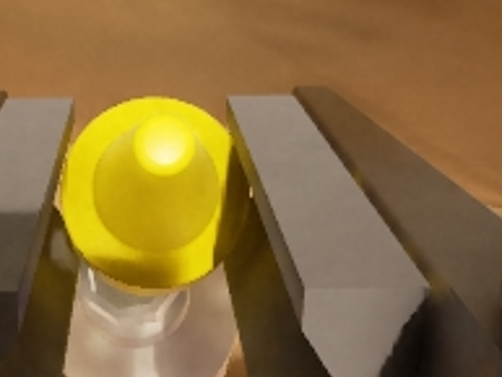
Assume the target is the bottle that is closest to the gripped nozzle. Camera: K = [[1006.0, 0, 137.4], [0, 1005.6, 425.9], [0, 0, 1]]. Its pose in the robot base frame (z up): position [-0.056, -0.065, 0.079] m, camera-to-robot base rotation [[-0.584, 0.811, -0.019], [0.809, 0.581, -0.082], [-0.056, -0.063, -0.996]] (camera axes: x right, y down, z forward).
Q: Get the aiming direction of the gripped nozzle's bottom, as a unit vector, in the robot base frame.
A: [-0.05, -0.13, -0.99]

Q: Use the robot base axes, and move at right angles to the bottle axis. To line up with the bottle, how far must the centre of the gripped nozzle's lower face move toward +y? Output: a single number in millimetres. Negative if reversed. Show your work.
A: Move to the right ≈ -4.8 mm, along [-0.59, 0.81, 0.00]
Move toward the bottom of the picture ≈ -0.3 mm, along [0.81, 0.59, 0.00]
y: -4.8 × 0.81 + -0.3 × 0.59 = -4.1 mm
So: -4.1

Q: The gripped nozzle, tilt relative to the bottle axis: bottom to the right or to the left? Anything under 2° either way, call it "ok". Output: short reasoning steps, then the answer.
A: Bottom at (152, 210)
30 mm back along its center line: (162, 153)
If it were straight, that would be at (137, 113)
The difference has a component of 25.1 px to the right
At about 11.62 px/mm, that's 25.1 / 11.62 = 2.2 mm
Its top leans asin(2.2 / 30) = 4° that way, so its bottom points to the left
So: left

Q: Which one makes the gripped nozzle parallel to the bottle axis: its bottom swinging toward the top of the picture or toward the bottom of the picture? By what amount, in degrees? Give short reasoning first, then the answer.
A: Bottom at (152, 210)
30 mm back along its center line: (162, 153)
If it were straight, that would be at (137, 113)
The difference has a component of 38.9 px toward the bottom of the picture
At about 11.39 px/mm, that's 38.9 / 11.39 = 3.4 mm
Its top leans asin(3.4 / 30) = 7° that way, so its bottom points toward the top of the picture
So: 7° down

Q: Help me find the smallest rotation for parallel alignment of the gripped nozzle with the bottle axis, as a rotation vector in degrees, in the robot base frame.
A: [7, -3, 0]

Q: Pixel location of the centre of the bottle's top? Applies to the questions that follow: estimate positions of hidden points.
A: (128, 267)

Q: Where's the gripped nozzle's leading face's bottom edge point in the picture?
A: (151, 297)

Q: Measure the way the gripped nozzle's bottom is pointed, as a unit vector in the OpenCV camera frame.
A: [-0.02, -0.05, 1.00]

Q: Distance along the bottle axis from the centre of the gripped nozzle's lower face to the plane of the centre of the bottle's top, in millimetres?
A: Can't tell exactly from nearly end-on: probably 18 to 34 mm. A side view would settle it.
